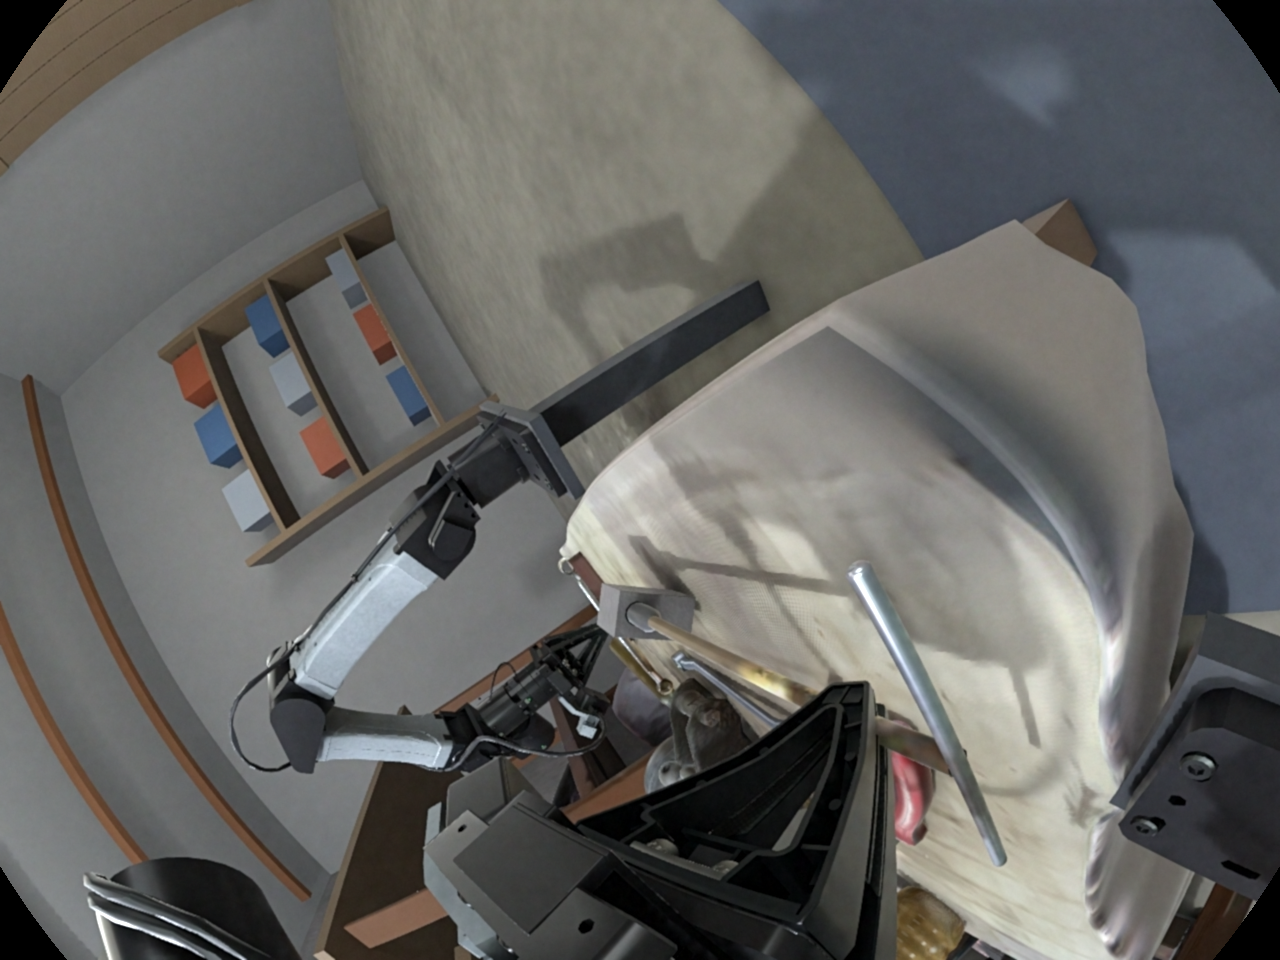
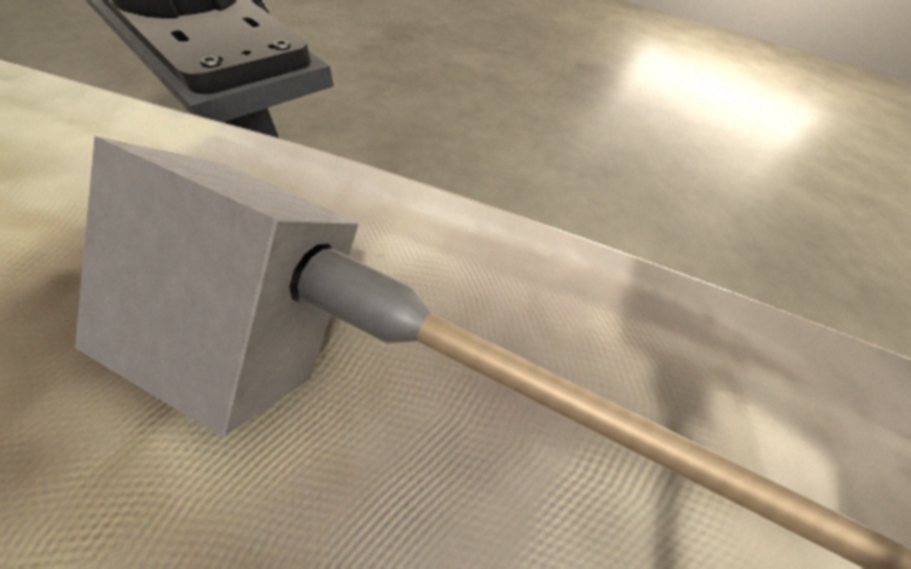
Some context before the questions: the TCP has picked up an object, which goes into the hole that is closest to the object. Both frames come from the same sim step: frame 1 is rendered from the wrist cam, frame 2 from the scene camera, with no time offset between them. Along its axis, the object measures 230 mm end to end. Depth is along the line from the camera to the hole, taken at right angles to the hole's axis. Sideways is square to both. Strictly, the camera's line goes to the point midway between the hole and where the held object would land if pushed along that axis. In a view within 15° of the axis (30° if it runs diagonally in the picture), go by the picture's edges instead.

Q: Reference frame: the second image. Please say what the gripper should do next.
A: It's lined up and straight, so guide it straight in.
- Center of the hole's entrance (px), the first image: (637, 613)
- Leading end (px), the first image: (638, 613)
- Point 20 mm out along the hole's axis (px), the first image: (648, 619)
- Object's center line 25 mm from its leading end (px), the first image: (651, 621)
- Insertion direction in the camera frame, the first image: [-0.30, 0.09, 0.95]
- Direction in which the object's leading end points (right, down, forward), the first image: [-0.31, 0.08, 0.95]
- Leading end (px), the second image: (319, 275)
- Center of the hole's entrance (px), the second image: (314, 273)
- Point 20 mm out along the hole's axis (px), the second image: (388, 309)
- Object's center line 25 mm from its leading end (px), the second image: (412, 321)
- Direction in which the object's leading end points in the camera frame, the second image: [-0.89, -0.42, 0.16]
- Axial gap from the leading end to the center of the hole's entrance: 1.3 mm
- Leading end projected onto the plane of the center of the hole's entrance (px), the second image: (315, 273)
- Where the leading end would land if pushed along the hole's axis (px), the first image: (637, 613)
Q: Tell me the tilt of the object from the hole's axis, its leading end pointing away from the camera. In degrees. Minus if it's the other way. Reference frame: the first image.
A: -1
